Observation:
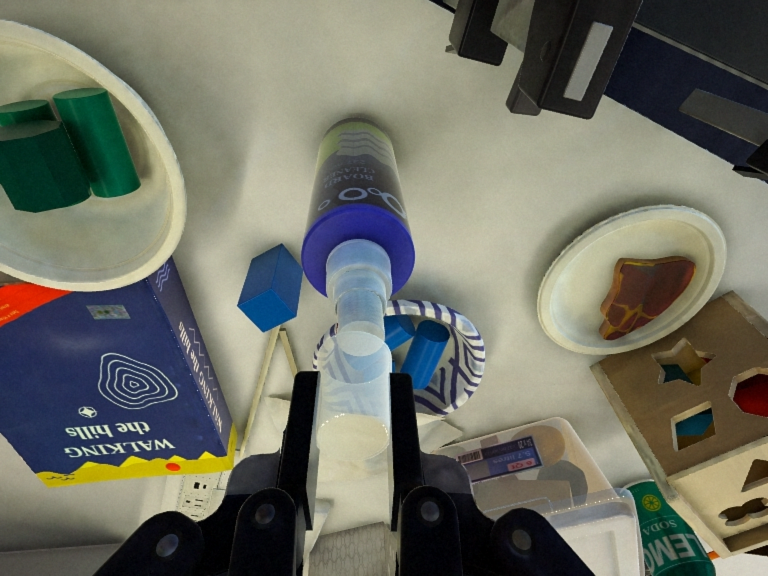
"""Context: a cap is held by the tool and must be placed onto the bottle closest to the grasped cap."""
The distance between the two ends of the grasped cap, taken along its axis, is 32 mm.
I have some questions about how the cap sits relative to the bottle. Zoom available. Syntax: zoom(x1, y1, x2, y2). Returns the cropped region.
zoom(260, 300, 470, 510)
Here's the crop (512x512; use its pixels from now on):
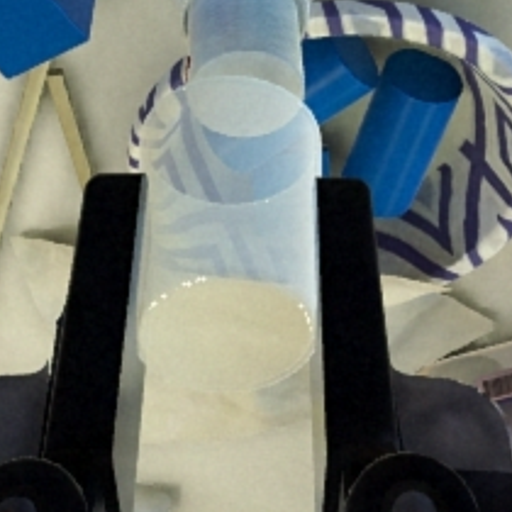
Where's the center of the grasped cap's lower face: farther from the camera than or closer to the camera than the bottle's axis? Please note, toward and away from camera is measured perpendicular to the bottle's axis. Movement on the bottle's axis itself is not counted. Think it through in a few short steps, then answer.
Leading end at [230, 144], bottle at [245, 96]
Gap along the axis ≈ 11.1 mm
Pushed straight on, it lands at [230, 89]
Its miss has a component of 8.0 px closer to the camera
Scale that way ≈ 5.14 px/mm
Offset = 8.0 / 5.14 = 1.6 mm
Final answer: closer
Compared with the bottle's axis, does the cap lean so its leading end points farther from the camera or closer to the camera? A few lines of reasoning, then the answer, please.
Leading end at [230, 144]
30 mm back along its center line: [226, 327]
If it were straight, that would be at [231, 332]
The difference has a component of 4.6 px closer to the camera
At about 5.41 px/mm, that's 4.6 / 5.41 = 0.9 mm
Its back end leans asin(0.9 / 30) = 2° that way, so its leading end points farther from the camera
Final answer: farther
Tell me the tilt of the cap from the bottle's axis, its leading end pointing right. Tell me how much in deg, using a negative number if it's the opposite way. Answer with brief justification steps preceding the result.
Leading end at [230, 144]
30 mm back along its center line: [226, 327]
If it were straight, that would be at [231, 332]
The difference has a component of 5.1 px left
At about 8.81 px/mm, that's 5.1 / 8.81 = 0.6 mm
Its back end leans asin(0.6 / 30) = 1° that way, so its leading end points right
Final answer: +1
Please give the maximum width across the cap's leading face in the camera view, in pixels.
180
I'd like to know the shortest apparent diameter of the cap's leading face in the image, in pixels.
132
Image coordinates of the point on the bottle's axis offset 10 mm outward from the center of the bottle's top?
[246, 146]
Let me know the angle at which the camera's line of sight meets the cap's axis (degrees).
43
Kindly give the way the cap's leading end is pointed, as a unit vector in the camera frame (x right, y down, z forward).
[-0.04, -0.57, 0.82]
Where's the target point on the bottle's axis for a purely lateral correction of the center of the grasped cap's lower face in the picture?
[246, 151]
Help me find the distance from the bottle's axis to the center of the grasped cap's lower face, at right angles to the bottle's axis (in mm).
2.7
